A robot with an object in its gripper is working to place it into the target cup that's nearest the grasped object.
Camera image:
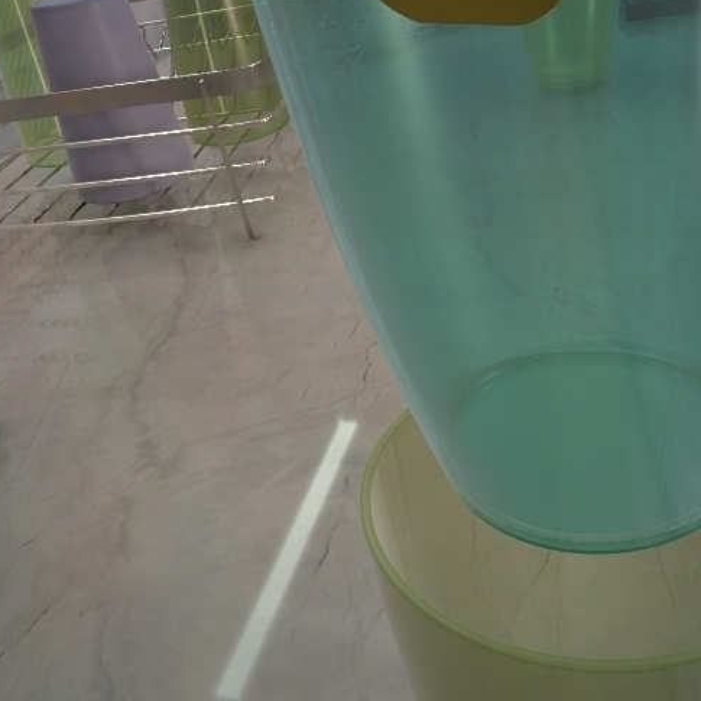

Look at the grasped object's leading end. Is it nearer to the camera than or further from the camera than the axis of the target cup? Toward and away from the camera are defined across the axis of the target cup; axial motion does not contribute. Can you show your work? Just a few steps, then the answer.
Lower end at (589, 446), target cup at (578, 474)
Gap along the axis ≈ 2.9 mm
Pushed straight in, it lands at (590, 458)
Its miss has a component of 16.8 px further from the camera
Scale that way ≈ 3.73 px/mm
Offset = 16.8 / 3.73 = 4.5 mm
Answer: Further

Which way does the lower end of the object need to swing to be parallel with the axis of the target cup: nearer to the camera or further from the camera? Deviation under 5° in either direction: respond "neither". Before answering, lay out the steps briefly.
If it were straight, the object would be seen about 50° from end-on
It's seen about 48° from end-on
Its rear end leans 50 - 48 = 2° nearer to the camera, so its lower end points further from the camera
Answer: neither

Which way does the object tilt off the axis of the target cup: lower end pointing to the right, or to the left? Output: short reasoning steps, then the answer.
Lower end at (589, 446)
50 mm back along its center line: (566, 195)
If it were straight, that would be at (583, 189)
The difference has a component of 16.7 px to the left
At about 6.97 px/mm, that's 16.7 / 6.97 = 2.4 mm
Its rear end leans asin(2.4 / 50) = 3° that way, so its lower end points to the right
Answer: Right

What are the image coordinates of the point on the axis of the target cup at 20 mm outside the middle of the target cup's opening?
(575, 384)

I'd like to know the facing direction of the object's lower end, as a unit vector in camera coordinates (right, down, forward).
[0.23, 0.82, 0.52]

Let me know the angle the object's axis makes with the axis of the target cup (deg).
3°
